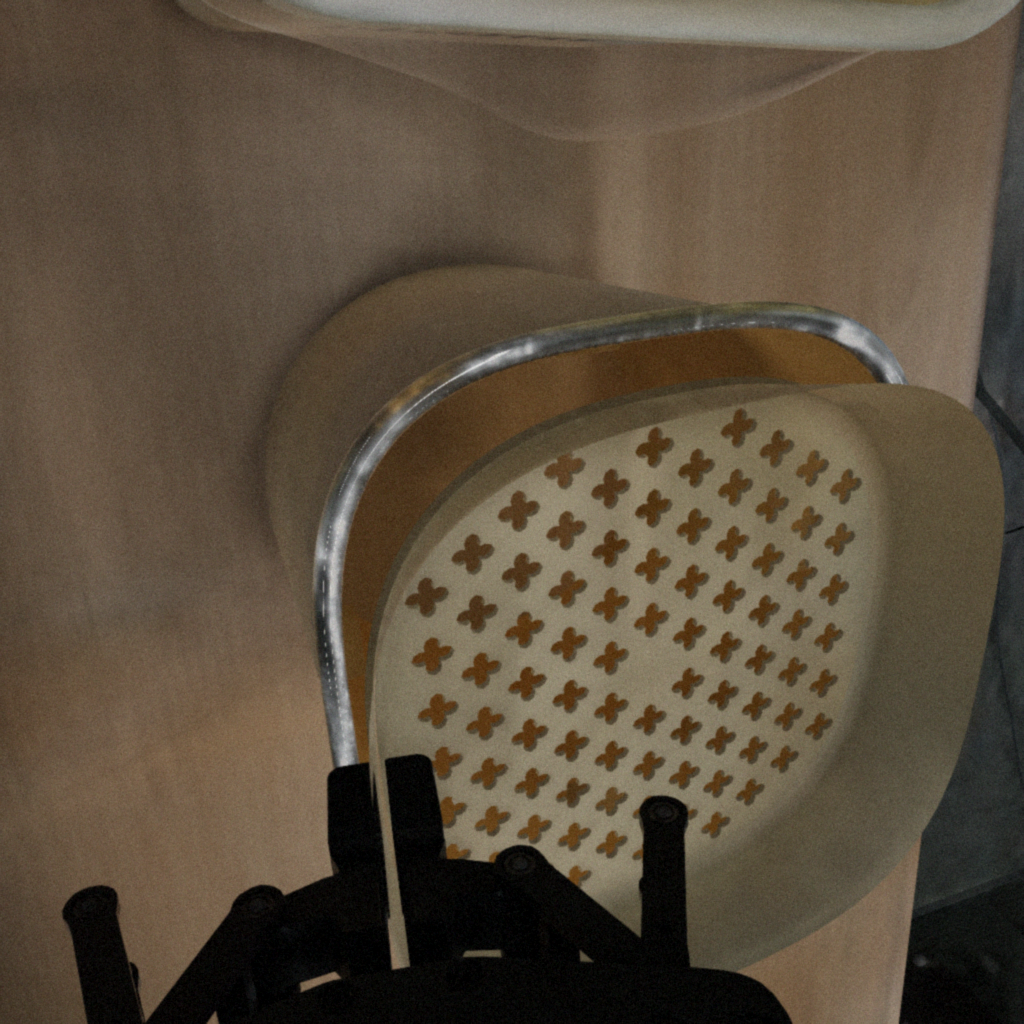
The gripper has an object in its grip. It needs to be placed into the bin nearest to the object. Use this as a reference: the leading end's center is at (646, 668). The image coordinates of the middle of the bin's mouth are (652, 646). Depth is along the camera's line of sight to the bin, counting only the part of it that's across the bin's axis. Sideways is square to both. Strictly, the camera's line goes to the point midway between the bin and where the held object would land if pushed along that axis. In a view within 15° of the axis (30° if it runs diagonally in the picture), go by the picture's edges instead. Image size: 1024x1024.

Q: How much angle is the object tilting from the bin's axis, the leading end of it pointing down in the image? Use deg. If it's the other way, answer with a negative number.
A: 0
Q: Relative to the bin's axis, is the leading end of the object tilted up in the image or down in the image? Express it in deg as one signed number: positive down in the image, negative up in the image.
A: 0
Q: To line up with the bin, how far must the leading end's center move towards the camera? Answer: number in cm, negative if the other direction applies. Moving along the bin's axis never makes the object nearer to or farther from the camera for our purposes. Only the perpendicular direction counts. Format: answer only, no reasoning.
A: -0.50
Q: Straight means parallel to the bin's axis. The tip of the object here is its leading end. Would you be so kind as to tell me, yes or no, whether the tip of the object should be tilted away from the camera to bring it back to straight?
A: Yes
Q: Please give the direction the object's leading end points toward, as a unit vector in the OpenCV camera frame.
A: [-0.40, -0.40, 0.82]
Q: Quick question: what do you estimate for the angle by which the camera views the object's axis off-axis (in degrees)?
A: 46°
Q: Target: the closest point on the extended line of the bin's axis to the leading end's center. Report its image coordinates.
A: (673, 666)
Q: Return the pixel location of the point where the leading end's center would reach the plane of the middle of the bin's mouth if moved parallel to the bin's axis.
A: (626, 647)
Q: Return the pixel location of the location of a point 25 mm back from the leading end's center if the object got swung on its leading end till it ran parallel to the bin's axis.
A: (708, 732)
